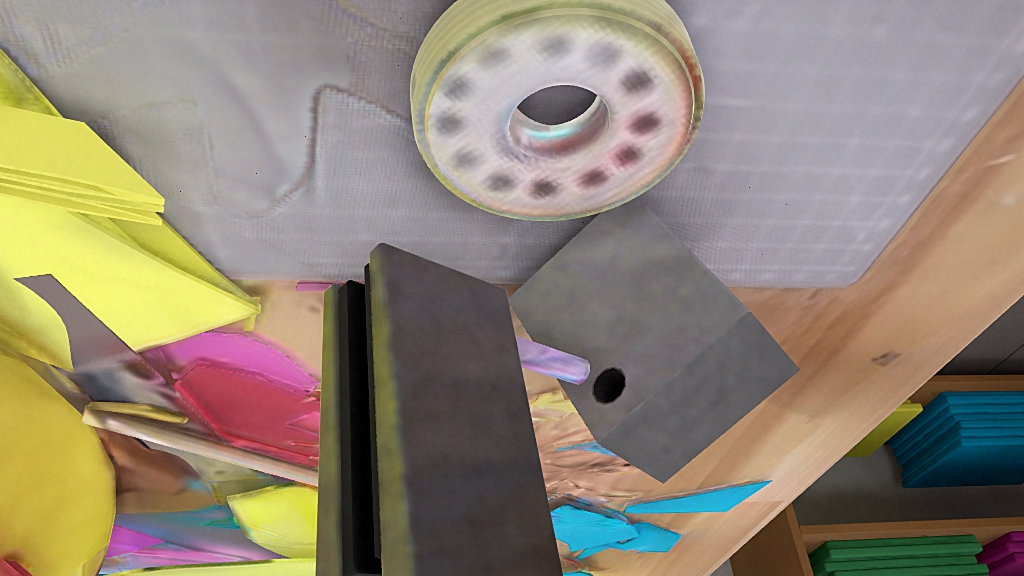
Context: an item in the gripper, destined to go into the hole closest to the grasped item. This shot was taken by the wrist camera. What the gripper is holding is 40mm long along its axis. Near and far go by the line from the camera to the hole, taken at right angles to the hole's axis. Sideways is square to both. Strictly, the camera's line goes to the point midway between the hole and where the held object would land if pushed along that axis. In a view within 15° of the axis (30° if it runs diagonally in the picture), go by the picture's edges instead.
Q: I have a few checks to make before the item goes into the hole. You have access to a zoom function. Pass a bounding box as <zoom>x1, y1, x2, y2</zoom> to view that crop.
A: <zoom>470, 270, 660, 460</zoom>
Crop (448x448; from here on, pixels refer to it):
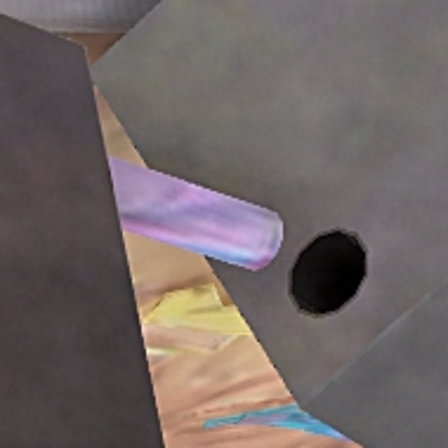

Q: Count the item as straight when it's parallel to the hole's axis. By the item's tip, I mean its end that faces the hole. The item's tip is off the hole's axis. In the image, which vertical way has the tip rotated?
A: Up

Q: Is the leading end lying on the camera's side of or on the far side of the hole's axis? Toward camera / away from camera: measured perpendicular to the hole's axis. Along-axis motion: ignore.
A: far side

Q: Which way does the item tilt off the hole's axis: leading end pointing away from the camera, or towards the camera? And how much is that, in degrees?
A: 5° towards

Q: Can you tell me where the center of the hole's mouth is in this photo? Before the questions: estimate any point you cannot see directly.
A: (327, 272)

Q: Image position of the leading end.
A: (261, 240)

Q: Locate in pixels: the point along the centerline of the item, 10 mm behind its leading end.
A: (187, 215)

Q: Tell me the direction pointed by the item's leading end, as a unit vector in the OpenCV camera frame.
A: [0.73, 0.29, 0.62]

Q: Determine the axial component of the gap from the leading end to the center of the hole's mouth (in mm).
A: 6.8

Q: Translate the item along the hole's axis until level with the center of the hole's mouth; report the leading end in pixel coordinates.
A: (297, 266)

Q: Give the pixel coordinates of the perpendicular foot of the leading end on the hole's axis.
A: (292, 246)

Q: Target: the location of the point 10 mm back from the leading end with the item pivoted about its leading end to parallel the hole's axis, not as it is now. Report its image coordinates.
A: (205, 199)

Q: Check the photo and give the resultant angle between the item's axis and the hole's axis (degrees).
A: 13
